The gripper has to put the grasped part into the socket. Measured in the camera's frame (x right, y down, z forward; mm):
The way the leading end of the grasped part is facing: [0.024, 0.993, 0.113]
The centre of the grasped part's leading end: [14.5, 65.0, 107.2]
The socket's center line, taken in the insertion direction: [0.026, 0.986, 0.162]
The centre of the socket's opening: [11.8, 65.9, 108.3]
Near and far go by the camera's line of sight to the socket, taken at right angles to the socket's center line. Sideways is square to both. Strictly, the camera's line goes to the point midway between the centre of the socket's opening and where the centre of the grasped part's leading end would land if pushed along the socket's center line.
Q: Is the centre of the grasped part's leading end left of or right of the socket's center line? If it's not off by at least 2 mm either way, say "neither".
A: right

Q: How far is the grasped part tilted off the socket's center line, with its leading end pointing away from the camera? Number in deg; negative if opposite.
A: -3

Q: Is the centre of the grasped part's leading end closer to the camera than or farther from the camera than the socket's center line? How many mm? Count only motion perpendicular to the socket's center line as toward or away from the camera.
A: closer, 0.6 mm
